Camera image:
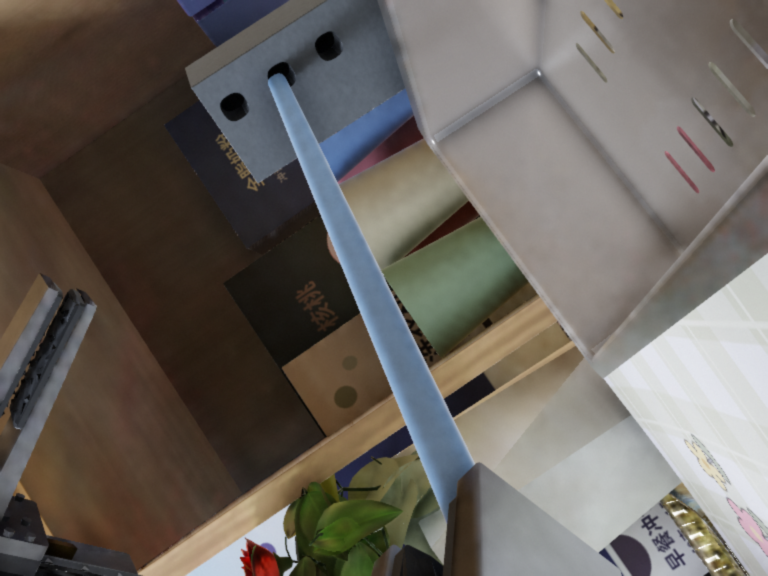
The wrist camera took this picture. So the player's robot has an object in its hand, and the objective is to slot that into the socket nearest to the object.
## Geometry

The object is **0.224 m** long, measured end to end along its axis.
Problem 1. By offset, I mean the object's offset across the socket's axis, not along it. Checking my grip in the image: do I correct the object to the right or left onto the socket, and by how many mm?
Right, 1.6 mm
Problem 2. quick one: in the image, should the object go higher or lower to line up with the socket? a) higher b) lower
a
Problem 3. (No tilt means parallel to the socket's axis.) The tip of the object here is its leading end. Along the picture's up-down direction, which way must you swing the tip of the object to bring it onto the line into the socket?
Downward
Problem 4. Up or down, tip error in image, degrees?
Up 11°
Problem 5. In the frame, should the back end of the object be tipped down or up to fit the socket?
up
